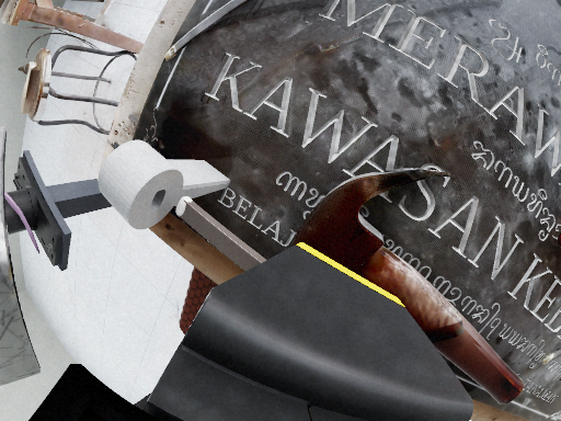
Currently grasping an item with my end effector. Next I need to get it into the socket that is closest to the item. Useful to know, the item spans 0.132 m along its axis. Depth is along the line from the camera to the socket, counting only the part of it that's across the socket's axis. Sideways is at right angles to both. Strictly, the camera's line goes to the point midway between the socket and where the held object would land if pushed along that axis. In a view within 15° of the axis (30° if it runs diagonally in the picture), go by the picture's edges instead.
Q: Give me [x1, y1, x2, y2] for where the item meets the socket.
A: [120, 160, 240, 280]
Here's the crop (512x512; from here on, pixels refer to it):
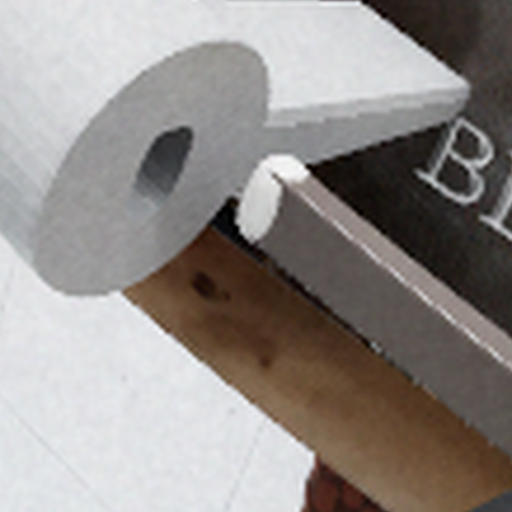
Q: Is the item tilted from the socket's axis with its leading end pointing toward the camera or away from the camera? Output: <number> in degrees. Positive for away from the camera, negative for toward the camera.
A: 2.0
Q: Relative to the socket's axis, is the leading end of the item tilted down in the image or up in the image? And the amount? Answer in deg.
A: Down, 0.2°
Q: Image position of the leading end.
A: [257, 187]
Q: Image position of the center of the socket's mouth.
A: [159, 174]
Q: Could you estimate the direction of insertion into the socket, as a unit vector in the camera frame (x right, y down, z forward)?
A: [-0.80, -0.59, 0.13]
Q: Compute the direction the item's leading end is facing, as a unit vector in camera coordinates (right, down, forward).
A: [-0.80, -0.58, 0.16]
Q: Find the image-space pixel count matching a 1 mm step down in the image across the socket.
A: 9.8
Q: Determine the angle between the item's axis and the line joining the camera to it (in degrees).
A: 62.2°
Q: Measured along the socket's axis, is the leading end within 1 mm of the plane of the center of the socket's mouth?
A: No
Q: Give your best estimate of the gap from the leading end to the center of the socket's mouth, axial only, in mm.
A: 8.5 mm
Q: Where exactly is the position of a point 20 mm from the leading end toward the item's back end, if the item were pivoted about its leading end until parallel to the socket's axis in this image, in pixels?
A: [401, 310]
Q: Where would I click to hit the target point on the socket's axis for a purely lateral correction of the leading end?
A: [213, 224]
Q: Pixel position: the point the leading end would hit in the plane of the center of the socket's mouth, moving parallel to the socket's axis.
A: [202, 139]
